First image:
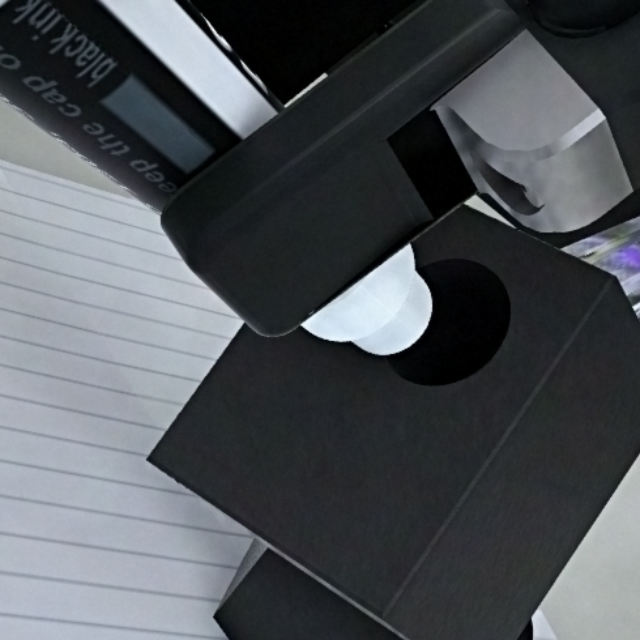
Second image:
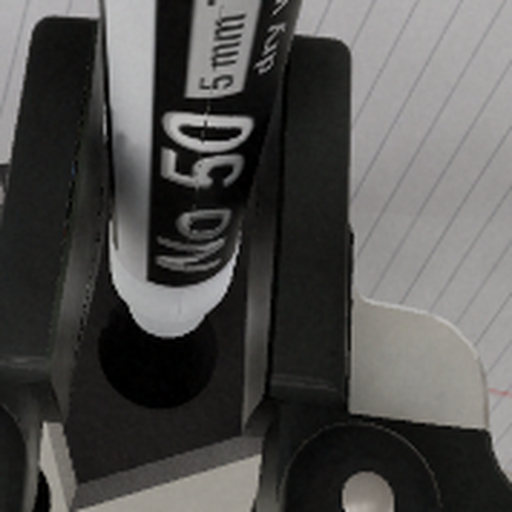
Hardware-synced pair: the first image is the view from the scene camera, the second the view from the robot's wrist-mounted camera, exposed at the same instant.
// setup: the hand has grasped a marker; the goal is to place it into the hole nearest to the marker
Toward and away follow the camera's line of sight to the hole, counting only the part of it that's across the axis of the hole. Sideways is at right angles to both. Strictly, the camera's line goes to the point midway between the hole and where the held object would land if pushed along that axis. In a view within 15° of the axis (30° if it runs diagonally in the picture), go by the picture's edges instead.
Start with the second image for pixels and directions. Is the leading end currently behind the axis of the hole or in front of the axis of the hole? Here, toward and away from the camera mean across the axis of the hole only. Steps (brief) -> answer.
The second image: leading end at [167, 299], hole at [158, 347]
The first image: leading end at [388, 310], hole at [443, 321]
Let g be the gap along the axis, d the offset away from the second image's camera, and s the offset to the right in the second image
s ≈ -1.6 mm
In the second image it looks 7.1 mm out along the axis: 0.28 g + 0.96 d + 0.02 s = 7.1
In the first image it looks 5.4 mm out along the axis: 0.55 g + 0.27 d + 0.79 s = 5.4
Solving: g = 9.9 mm, d = 4.5 mm
So: behind

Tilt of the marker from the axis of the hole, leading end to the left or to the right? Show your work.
Leading end at [167, 299]
50 mm back along its center line: [186, 117]
If it were straight, that would be at [229, 150]
The difference has a component of 53.0 px to the left
At about 9.59 px/mm, that's 53.0 / 9.59 = 5.5 mm
Its rear end leans asin(5.5 / 50) = 6° that way, so its leading end points to the right
So: right

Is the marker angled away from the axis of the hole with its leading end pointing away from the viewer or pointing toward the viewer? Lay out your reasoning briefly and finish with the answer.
Leading end at [167, 299]
50 mm back along its center line: [186, 117]
If it were straight, that would be at [229, 150]
The difference has a component of 14.8 px away from the viewer
At about 8.34 px/mm, that's 14.8 / 8.34 = 1.8 mm
Its rear end leans asin(1.8 / 50) = 2° that way, so its leading end points toward the viewer
So: toward

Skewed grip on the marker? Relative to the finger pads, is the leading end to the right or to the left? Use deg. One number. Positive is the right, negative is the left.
0
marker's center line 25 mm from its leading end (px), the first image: [307, 237]
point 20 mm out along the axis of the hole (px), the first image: [389, 250]
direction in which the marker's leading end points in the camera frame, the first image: [0.35, 0.27, 0.90]
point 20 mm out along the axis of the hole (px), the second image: [175, 309]
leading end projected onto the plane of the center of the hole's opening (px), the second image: [160, 318]
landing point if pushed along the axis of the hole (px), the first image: [415, 343]
